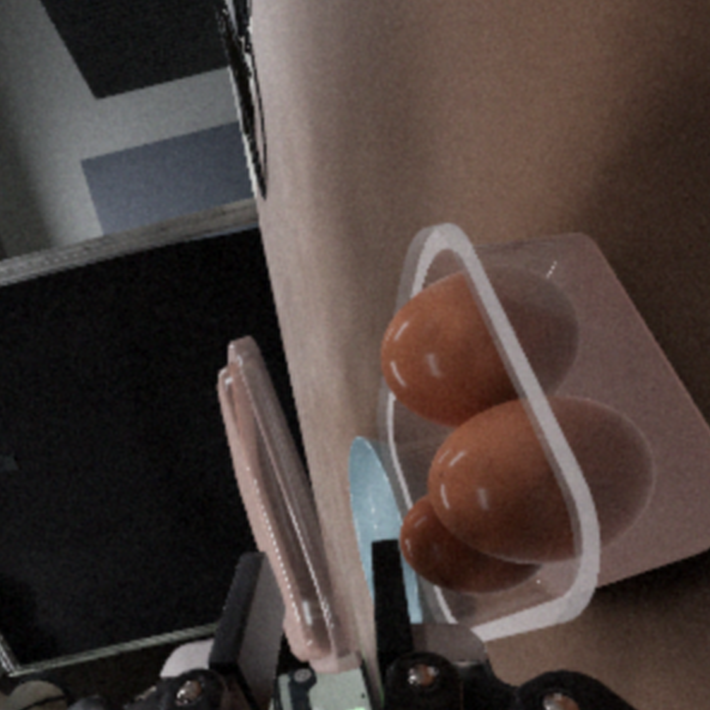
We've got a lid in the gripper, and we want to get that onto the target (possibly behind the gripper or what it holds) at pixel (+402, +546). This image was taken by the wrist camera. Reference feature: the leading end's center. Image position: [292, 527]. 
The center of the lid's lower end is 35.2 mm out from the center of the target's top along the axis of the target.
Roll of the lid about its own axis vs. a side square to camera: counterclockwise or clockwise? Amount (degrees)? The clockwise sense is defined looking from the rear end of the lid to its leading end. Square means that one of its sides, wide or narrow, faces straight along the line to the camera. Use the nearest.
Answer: Counterclockwise, 18 degrees
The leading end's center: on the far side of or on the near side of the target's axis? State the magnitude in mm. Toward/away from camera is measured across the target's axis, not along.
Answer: Hard to tell from this view: somewhere between 3 mm to the far side and 17 mm to the far side. I'd look again from closer, or from another side.
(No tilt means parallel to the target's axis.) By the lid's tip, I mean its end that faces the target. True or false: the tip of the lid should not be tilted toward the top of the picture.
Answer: True
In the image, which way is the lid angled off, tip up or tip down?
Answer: Tip up
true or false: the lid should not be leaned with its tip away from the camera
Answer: true
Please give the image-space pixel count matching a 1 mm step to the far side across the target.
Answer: 0.8
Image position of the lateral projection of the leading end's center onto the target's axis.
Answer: [302, 569]
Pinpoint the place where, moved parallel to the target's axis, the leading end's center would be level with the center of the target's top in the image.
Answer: [388, 506]
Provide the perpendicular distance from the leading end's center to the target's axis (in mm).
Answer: 17 mm
